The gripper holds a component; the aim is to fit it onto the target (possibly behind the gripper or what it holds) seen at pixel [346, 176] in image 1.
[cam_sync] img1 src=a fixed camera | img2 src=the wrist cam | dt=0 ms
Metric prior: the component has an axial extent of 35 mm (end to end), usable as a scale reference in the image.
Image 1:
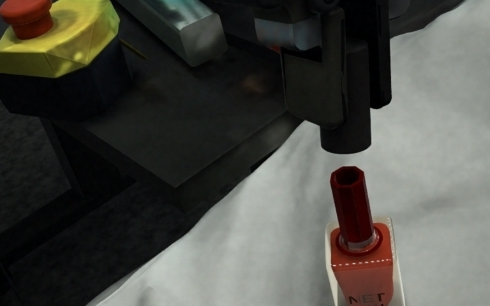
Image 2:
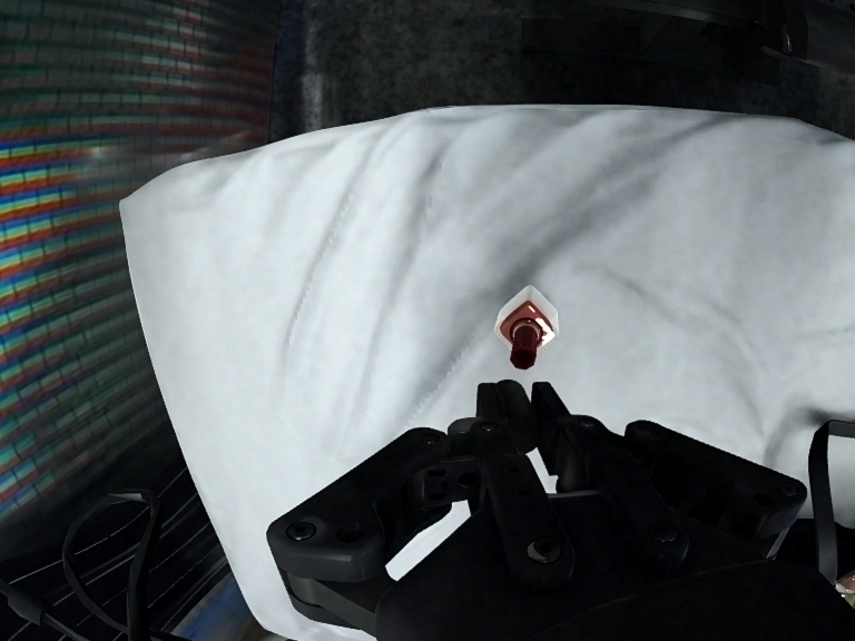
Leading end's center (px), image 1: (346, 144)
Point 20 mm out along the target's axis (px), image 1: (338, 133)
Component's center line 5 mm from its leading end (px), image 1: (345, 130)
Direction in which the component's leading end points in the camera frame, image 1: [0.10, 0.91, 0.40]
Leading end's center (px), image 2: (506, 396)
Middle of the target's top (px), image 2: (523, 358)
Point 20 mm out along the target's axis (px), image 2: (520, 377)
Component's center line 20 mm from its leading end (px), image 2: (514, 417)
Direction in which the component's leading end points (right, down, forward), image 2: [0.01, -0.25, 0.97]
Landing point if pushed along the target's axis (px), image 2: (510, 374)
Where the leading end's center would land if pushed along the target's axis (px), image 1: (355, 193)

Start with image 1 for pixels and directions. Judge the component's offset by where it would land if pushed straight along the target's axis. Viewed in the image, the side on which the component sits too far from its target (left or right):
Right

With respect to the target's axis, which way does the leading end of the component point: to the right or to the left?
Left

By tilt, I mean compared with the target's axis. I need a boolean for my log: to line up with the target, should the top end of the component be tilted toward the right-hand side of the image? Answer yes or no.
no

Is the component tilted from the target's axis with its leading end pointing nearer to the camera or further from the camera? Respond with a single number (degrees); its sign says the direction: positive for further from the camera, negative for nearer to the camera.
-14

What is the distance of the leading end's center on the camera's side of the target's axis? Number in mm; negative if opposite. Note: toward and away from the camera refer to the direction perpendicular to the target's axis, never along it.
10.2

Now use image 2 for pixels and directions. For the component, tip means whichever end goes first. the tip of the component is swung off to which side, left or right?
left

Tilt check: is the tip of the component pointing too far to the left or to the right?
left
